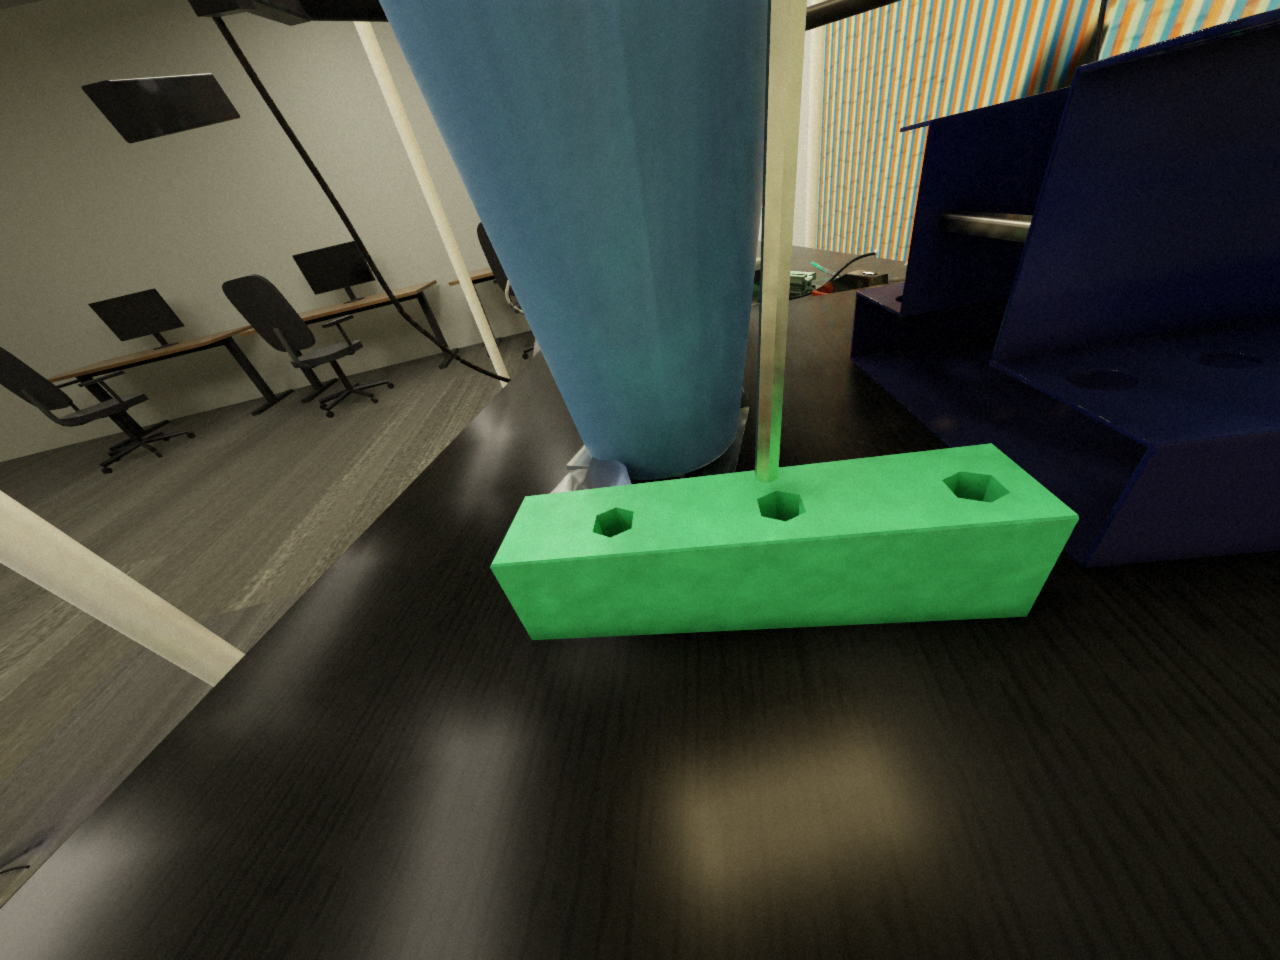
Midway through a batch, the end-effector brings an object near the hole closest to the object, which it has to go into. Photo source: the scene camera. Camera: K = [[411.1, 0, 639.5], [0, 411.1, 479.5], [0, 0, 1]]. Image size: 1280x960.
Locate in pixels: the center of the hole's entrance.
x=780, y=505

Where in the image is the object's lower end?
x=765, y=478

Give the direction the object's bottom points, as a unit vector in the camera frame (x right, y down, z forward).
[0.12, 0.84, 0.54]

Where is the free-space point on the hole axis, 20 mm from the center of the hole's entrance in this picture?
x=780, y=409

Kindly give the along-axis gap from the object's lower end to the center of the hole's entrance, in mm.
3.1

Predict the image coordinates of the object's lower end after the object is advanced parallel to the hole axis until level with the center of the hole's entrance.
x=766, y=491

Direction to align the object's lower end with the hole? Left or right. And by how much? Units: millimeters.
2.6 mm right

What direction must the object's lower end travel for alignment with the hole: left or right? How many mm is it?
2.6 mm right

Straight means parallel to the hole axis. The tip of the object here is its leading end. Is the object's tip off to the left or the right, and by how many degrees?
The left, 4°

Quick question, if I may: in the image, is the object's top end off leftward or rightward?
It is off 4° rightward.

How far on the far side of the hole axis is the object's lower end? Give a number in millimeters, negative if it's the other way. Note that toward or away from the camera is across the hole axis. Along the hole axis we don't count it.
4.3

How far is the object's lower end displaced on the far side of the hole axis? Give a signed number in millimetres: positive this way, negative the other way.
4.3

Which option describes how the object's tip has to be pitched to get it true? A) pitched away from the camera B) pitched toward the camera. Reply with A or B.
A

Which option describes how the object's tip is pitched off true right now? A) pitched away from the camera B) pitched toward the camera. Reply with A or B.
B
